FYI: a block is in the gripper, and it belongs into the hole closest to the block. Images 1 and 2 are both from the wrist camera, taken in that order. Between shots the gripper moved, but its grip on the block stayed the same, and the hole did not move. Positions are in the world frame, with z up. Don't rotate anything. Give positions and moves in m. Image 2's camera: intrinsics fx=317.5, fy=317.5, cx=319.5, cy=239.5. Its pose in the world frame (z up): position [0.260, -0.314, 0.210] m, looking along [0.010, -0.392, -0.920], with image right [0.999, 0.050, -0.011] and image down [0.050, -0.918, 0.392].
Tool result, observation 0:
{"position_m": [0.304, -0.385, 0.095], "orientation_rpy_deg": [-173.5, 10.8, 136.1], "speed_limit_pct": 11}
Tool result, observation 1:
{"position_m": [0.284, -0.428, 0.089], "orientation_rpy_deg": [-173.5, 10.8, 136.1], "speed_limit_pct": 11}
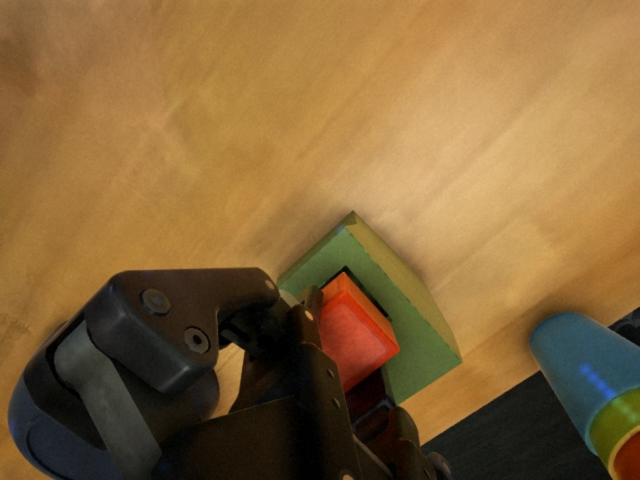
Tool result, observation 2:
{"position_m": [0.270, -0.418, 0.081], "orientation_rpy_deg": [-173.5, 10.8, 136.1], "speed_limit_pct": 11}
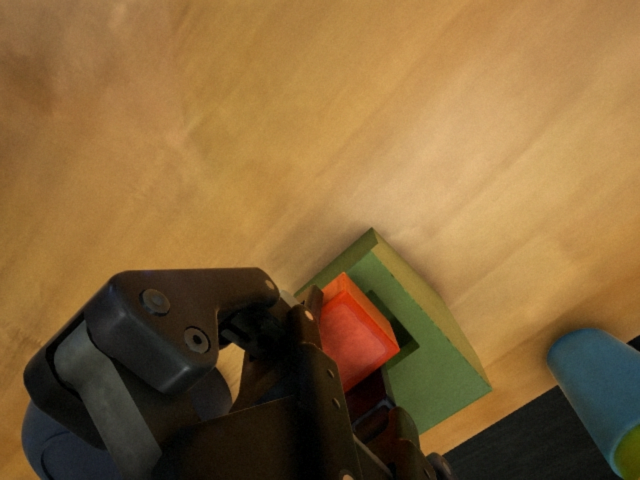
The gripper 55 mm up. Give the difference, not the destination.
[0.000, 0.000, 0.055]
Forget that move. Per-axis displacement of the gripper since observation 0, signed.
[-0.034, -0.033, -0.014]
